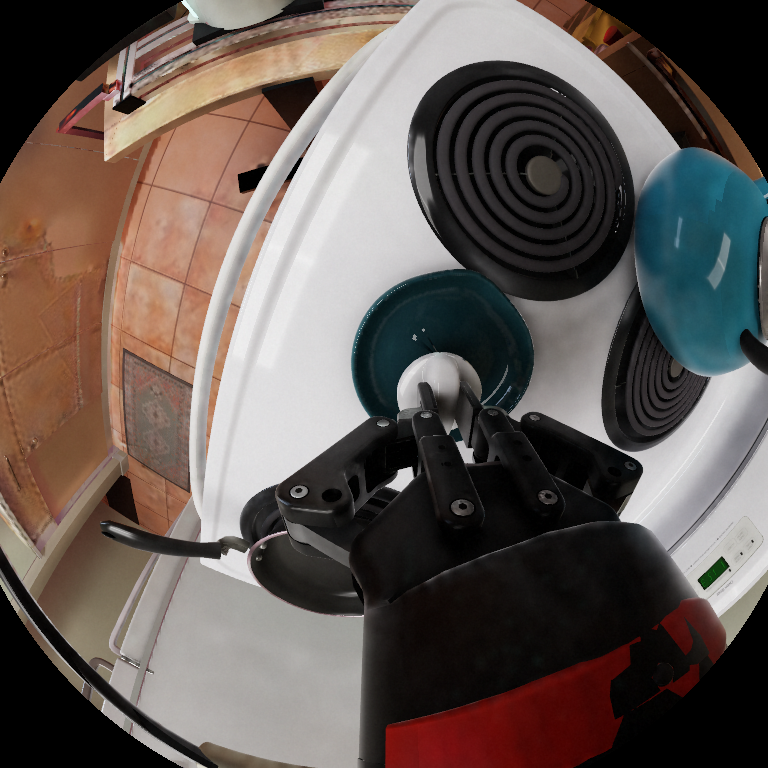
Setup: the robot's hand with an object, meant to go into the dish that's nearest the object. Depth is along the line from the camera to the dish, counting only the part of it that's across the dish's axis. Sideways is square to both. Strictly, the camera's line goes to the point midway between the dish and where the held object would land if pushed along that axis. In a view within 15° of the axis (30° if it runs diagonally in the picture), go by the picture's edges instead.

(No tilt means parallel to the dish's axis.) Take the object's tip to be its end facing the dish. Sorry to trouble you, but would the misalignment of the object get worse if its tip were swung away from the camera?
Yes
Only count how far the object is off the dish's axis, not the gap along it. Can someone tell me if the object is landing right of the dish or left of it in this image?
It's landing left of it.
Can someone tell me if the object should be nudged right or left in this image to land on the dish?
It should be nudged right.
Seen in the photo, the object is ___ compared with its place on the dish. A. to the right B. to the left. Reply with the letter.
B
